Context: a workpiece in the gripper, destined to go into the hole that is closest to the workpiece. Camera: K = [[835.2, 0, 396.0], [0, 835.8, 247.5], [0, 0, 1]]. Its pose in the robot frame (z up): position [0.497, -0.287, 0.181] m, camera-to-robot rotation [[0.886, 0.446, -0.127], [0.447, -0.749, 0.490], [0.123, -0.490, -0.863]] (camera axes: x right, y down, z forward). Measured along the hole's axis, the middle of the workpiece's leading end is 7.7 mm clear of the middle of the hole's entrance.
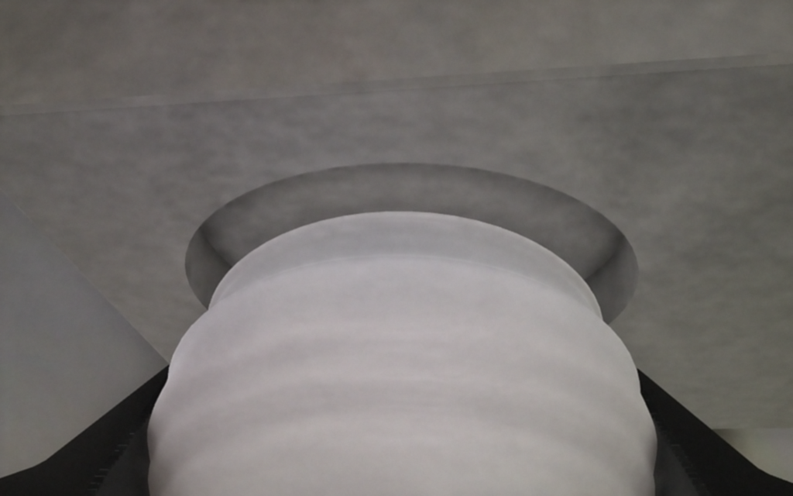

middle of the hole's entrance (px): (410, 292)
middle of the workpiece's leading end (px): (404, 341)
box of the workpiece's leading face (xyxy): [208, 206, 602, 437]
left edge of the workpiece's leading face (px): (210, 337)
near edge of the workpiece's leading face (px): (407, 205)
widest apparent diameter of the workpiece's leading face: 394 px
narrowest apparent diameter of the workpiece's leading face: 230 px
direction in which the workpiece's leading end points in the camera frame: [0.02, -0.75, 0.66]
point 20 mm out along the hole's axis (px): (406, 428)
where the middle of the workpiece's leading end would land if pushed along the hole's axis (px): (405, 291)
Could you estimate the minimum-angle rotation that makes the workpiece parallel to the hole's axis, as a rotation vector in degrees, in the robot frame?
[10, 5, 1]
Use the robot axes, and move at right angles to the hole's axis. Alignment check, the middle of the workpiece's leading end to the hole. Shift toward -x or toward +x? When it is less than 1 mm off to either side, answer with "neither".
neither
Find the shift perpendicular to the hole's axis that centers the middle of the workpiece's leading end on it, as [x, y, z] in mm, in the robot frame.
[0.6, 0.3, 0.0]
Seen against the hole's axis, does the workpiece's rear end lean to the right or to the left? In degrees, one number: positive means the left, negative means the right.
0
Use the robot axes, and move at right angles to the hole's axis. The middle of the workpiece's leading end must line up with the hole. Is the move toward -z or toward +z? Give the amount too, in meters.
0.0000 m
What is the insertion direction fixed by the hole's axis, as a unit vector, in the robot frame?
[-0.42, 0.91, 0.00]
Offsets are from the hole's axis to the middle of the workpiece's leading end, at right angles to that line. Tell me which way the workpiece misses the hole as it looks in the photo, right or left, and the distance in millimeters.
Left, 0.6 millimeters
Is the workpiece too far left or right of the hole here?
left
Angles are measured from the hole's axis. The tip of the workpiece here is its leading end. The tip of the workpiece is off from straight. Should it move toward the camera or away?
toward
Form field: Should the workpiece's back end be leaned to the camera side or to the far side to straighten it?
The back end should be leaned 12° to the far side.
